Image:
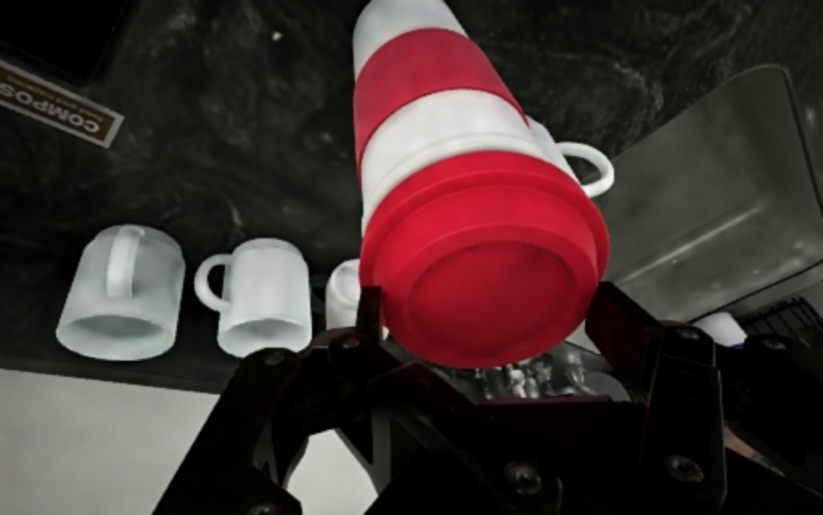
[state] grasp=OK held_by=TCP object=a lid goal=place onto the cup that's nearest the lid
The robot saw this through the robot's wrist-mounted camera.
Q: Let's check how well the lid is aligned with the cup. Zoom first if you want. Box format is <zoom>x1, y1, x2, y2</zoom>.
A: <zoom>240, 20, 580, 360</zoom>
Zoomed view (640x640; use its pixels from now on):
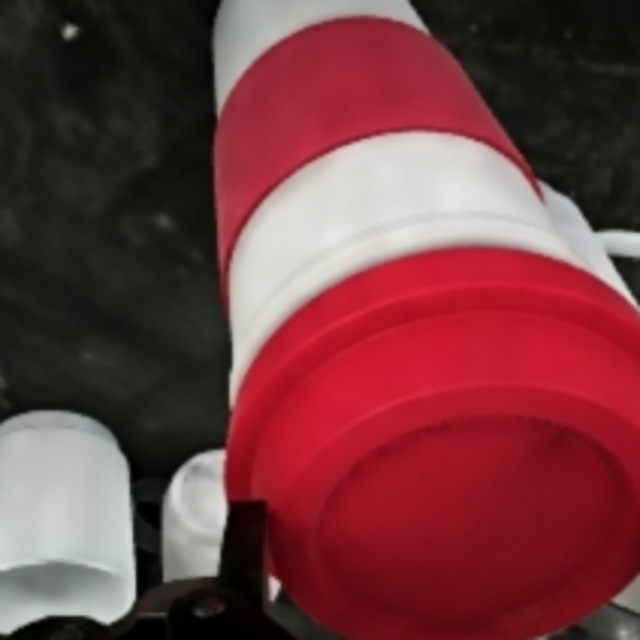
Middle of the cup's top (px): (425,392)
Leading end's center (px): (446,441)
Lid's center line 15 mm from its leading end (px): (457,489)
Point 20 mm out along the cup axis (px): (448,462)
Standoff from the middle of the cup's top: 16.1 mm
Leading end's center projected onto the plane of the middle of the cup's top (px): (428,386)
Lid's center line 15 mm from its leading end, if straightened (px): (465,498)
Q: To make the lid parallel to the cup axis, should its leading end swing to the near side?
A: Yes
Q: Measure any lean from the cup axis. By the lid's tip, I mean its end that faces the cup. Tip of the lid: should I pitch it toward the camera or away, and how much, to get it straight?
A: Toward, 14°
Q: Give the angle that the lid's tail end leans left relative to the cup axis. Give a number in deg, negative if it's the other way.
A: 4
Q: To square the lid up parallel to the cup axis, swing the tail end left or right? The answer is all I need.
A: Right
